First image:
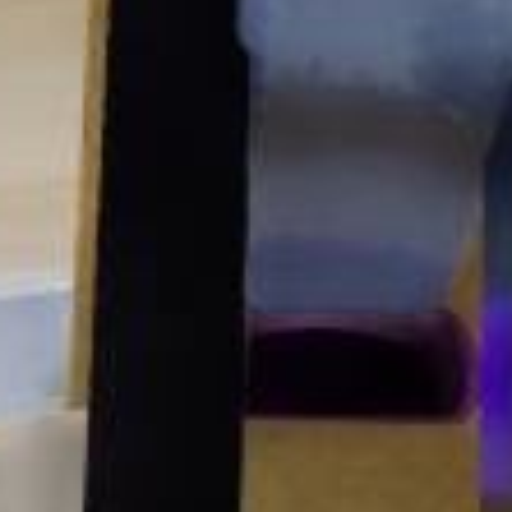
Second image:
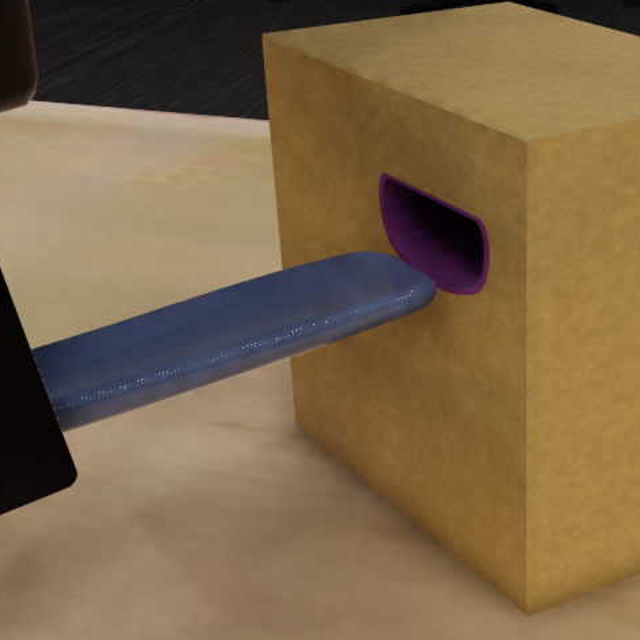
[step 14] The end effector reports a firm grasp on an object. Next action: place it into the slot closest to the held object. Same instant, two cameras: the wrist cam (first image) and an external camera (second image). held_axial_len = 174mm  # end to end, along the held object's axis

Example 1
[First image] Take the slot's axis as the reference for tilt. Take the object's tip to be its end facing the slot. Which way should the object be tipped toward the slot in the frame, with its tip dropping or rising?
rising
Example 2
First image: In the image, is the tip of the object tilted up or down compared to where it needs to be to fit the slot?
down
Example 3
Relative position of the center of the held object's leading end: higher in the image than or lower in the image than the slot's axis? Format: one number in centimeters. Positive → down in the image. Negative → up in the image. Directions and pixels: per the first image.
-0.4
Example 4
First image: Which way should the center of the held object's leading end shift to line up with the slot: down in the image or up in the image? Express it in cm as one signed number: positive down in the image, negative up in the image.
0.4
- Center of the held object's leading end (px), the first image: (331, 299)
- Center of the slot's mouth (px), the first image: (326, 350)
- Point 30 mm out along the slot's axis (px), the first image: (336, 308)
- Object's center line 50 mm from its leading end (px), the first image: (367, 119)
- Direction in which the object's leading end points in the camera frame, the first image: [-0.10, 0.31, 0.95]
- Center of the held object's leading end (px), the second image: (420, 274)
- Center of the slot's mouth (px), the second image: (431, 241)
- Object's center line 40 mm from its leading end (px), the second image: (114, 376)
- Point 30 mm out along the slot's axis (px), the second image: (204, 290)
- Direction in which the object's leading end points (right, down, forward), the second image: [0.84, -0.35, 0.42]
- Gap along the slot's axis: 0.2 cm
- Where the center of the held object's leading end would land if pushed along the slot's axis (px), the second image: (431, 272)
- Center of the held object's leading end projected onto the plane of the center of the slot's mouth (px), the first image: (331, 301)
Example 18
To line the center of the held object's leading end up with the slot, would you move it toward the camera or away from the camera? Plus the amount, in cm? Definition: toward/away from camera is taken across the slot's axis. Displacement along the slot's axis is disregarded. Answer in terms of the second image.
Toward, 0.2 cm
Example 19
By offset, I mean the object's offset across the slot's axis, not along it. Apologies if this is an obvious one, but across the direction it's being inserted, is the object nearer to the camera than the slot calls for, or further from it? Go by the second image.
further
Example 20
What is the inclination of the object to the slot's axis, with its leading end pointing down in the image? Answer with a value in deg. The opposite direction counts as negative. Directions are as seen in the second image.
-4.8
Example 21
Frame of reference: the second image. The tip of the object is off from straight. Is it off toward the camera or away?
toward
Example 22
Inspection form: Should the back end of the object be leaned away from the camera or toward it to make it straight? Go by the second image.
The back end should be leaned 2.8° toward the camera.
